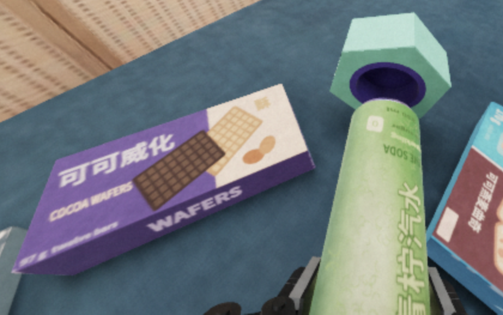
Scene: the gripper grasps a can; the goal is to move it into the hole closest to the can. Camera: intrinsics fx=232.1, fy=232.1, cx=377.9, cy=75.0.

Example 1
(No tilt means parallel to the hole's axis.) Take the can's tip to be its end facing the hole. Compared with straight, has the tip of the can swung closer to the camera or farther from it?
farther
